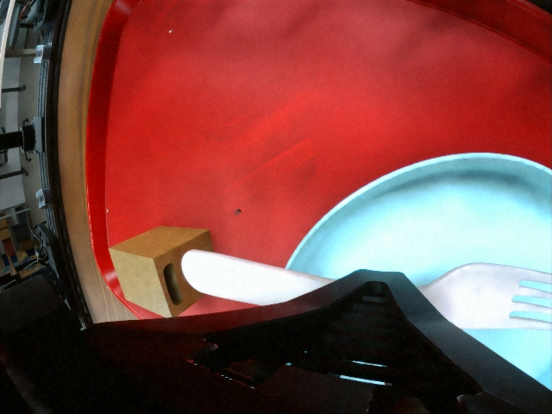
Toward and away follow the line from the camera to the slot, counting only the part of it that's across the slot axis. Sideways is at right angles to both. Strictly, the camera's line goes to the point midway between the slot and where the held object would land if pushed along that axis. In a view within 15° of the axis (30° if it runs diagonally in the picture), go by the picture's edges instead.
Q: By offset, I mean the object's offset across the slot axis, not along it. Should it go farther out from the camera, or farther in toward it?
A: Farther out from the camera, 11 mm.
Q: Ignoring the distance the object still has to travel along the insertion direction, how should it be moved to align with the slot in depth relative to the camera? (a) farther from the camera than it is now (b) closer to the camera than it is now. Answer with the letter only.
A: a
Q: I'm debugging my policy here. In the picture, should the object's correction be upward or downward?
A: Downward
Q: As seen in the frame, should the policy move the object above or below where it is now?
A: Below
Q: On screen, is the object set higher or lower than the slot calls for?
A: higher
